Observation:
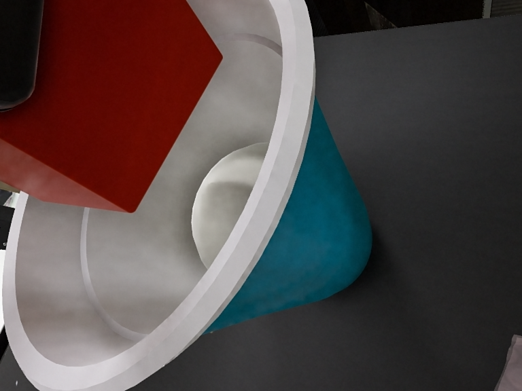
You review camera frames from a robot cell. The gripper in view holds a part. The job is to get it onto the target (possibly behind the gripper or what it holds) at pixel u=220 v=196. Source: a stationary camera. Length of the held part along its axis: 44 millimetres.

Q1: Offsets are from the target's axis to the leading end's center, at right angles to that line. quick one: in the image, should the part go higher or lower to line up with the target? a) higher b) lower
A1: b

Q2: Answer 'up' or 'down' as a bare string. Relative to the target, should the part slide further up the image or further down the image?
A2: down

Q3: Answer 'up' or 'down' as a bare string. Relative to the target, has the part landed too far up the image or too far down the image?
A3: up

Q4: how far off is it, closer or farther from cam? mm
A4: farther, 3 mm

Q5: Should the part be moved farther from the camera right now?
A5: No

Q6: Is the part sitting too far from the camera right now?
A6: Yes

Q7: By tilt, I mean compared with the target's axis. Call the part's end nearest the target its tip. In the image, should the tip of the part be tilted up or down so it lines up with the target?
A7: up

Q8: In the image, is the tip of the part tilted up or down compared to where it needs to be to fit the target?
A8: down
